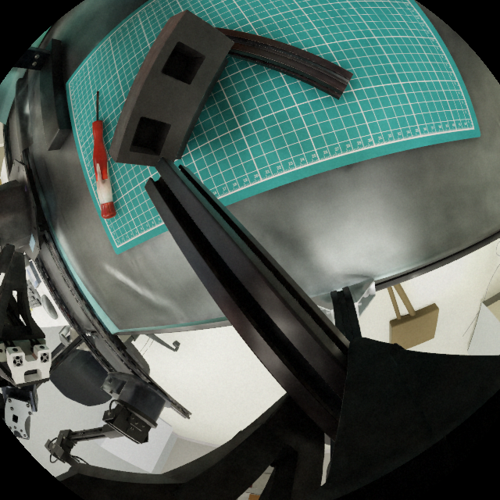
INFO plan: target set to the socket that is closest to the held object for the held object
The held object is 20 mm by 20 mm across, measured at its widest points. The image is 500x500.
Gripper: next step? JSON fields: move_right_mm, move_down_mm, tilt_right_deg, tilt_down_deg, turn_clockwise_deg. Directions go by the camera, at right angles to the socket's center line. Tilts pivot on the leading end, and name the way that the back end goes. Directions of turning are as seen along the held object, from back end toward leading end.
{"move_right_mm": 5.6, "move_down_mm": -16.3, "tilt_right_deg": 6, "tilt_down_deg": -2, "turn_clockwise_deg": -10}

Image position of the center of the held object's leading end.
(166, 177)

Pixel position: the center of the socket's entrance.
(150, 137)

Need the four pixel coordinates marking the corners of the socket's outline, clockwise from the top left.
(140, 116), (171, 124), (159, 156), (128, 151)

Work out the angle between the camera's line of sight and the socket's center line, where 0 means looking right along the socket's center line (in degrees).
25.5

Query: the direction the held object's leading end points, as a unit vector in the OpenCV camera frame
[-0.60, -0.68, 0.41]

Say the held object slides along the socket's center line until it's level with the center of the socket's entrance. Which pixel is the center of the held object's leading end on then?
(149, 162)
